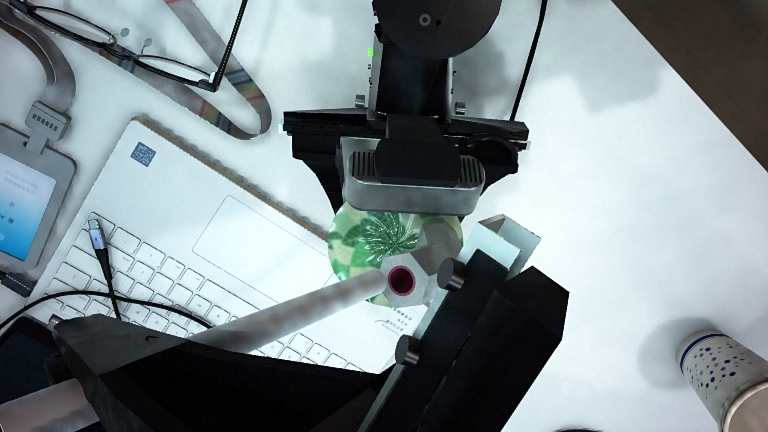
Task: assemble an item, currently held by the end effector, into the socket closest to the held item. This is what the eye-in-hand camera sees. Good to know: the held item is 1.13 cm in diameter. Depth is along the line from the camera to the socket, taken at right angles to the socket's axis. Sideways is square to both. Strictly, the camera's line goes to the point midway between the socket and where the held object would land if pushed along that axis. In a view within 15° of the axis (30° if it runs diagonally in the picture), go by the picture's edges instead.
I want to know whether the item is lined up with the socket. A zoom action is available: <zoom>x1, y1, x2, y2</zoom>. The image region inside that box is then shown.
<zoom>300, 180, 430, 310</zoom>
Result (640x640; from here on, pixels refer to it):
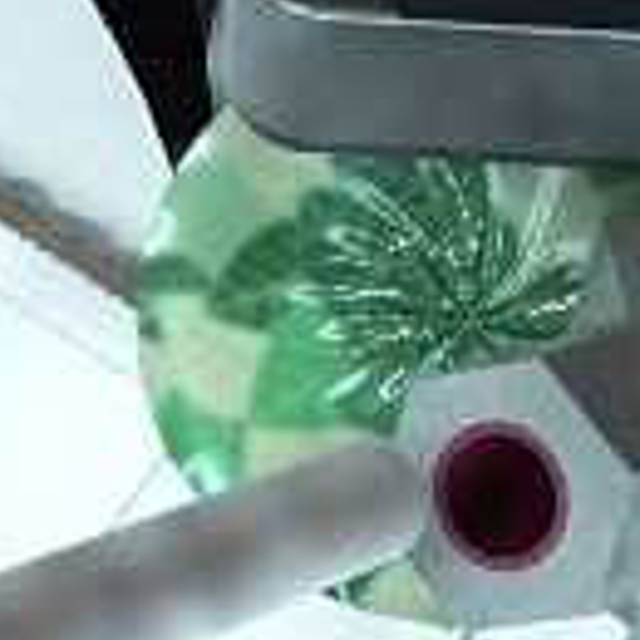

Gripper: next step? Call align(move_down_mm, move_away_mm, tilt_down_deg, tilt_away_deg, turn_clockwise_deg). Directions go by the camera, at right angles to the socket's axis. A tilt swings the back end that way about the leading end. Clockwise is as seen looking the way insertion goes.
align(4.0, 2.8, -1, -1, 0)

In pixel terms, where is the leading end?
(371, 500)

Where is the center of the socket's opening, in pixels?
(499, 496)

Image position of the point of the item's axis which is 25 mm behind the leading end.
(223, 560)

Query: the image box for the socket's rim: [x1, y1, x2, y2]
[444, 434, 556, 558]

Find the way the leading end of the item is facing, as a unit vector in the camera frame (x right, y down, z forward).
[0.49, -0.09, 0.87]

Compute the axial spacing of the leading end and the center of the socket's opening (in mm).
28 mm
